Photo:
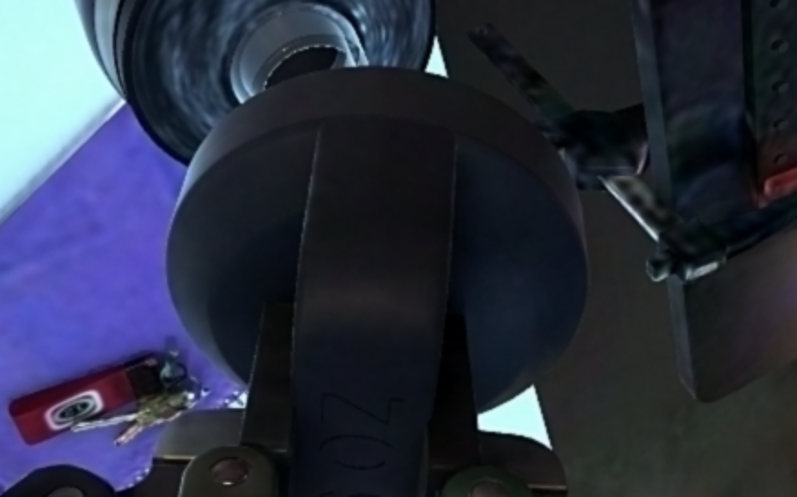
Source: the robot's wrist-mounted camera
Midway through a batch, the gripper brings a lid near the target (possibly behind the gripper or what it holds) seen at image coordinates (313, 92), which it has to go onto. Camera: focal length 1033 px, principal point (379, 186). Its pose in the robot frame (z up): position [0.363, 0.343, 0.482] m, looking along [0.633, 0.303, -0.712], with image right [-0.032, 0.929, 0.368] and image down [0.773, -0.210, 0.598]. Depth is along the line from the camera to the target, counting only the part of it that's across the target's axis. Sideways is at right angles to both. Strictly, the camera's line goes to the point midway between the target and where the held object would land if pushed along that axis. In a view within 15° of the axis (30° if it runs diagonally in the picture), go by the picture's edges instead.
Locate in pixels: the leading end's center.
(380, 235)

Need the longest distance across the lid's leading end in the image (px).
403 px

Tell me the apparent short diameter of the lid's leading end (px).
303 px

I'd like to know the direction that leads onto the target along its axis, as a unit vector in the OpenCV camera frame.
[-0.37, -0.60, 0.71]

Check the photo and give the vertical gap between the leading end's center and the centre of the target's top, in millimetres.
47.5 mm

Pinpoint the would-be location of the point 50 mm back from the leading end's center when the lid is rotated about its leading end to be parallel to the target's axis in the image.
(499, 440)

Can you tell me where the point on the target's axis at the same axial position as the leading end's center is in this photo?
(394, 226)

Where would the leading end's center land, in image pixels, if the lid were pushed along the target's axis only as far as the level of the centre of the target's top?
(301, 100)

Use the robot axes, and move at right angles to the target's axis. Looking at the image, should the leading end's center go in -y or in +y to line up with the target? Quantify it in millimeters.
+y, 2.8 mm

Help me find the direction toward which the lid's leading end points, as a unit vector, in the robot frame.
[0.02, 0.43, -0.90]

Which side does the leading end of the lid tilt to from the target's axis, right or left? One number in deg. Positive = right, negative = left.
22.6

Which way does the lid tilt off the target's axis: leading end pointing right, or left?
Right

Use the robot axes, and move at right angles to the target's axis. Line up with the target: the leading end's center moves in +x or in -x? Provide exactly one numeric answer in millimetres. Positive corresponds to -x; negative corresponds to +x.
1.6

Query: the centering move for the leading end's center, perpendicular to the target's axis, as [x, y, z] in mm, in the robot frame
[-1.6, 2.8, 0.0]

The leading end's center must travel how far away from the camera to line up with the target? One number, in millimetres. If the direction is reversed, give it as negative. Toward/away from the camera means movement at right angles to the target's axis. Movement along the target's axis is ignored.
-0.3

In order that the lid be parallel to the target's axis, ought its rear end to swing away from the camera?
Yes

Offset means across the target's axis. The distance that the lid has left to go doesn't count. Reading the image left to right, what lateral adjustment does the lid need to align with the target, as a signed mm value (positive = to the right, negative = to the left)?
+3.2 mm

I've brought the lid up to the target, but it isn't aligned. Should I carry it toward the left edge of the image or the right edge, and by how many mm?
The right edge, 3.2 mm
